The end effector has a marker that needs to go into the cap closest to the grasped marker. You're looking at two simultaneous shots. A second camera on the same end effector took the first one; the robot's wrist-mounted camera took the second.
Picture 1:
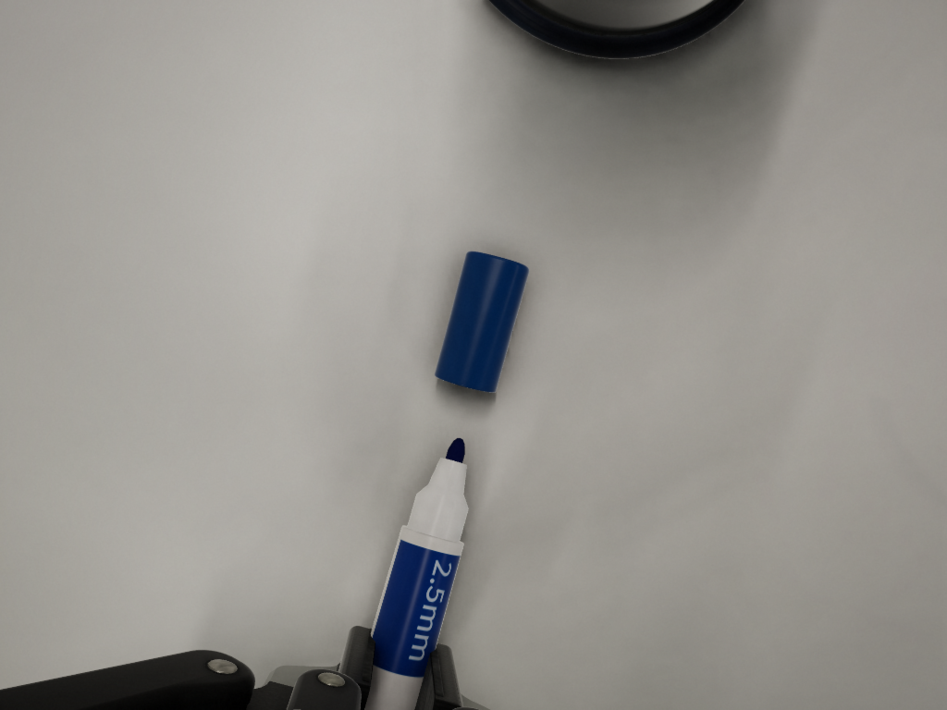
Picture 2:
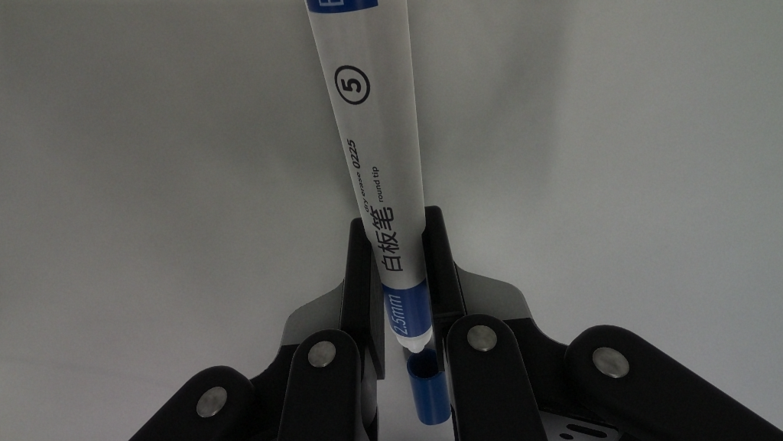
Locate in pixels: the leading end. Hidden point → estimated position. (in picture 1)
[460, 437]

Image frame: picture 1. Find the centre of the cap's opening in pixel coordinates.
[464, 384]

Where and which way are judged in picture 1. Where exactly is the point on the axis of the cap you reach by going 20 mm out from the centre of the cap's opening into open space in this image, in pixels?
[444, 459]

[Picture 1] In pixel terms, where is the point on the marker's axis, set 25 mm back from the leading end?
[432, 538]

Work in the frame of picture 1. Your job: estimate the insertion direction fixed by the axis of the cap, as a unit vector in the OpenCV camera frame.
[0.26, -0.96, -0.05]

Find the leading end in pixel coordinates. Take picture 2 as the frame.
[417, 351]

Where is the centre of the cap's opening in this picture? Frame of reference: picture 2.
[425, 363]

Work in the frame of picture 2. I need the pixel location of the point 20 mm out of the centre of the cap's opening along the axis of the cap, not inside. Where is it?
[419, 330]

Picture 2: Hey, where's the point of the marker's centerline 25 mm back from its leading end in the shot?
[411, 318]

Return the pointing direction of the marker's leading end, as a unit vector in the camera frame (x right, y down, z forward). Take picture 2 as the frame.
[0.13, 0.71, 0.69]

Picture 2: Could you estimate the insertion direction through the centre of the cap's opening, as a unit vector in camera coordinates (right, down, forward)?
[0.16, 0.85, 0.50]

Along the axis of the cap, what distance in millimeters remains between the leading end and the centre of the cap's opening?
13 mm

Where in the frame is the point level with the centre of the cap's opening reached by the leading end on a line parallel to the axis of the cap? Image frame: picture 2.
[421, 372]

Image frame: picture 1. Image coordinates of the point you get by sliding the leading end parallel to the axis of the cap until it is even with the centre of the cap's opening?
[473, 387]

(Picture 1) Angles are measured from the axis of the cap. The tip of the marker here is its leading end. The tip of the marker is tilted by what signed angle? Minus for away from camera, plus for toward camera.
-14°

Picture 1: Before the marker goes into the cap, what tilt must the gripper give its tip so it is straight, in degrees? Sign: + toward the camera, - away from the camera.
+14°

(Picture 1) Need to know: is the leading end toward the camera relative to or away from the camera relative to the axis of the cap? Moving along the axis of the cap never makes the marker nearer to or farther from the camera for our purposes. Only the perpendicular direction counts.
Toward

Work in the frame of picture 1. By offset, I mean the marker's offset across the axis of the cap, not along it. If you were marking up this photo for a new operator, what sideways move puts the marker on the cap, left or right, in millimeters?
Left, 2 mm

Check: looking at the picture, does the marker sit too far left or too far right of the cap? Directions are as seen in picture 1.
Too far right

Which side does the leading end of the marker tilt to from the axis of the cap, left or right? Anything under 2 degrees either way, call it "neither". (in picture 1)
neither

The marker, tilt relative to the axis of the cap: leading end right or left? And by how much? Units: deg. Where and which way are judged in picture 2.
Left, 1 degree
